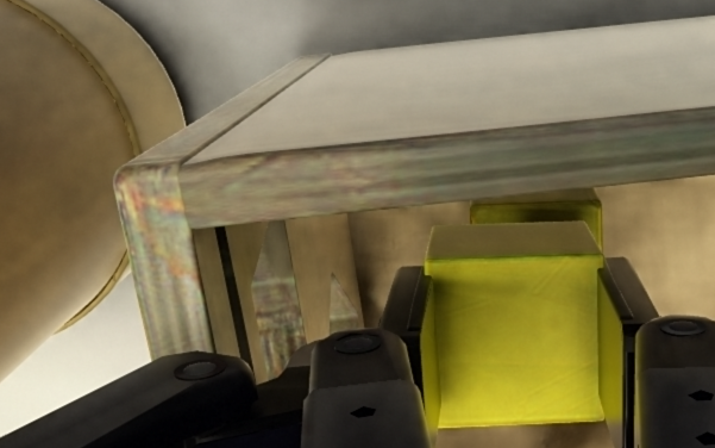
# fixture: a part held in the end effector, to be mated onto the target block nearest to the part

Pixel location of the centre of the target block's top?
[538, 266]

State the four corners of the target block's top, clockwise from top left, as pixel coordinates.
[468, 206], [602, 200], [604, 324], [475, 330]

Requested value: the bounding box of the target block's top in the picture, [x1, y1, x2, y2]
[468, 200, 604, 330]

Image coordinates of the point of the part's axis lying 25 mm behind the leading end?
[515, 336]

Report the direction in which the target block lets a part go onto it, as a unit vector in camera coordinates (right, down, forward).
[-0.05, -0.26, 0.96]

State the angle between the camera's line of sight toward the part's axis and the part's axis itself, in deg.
15.9°

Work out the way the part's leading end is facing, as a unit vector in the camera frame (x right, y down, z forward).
[-0.07, -0.18, 0.98]

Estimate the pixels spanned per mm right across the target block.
4.5

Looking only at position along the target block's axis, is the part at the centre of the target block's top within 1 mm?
No

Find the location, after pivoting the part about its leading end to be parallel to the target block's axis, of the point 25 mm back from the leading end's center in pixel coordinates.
[513, 348]

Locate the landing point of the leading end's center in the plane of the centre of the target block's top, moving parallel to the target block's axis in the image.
[508, 251]

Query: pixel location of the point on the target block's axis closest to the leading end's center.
[544, 313]

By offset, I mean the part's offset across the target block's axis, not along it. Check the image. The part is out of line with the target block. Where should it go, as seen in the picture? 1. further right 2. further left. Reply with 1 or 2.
1

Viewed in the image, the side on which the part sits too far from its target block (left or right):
Left

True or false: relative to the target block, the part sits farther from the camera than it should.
False

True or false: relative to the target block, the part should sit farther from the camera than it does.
True

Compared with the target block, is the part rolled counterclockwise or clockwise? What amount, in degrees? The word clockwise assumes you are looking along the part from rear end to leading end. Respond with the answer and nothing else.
Clockwise, 0.9°

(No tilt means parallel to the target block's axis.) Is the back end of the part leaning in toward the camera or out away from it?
toward

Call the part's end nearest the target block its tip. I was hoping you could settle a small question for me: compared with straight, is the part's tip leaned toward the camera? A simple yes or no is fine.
No

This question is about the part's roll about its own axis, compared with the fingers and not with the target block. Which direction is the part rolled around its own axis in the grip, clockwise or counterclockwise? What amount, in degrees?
Clockwise, 0.1°
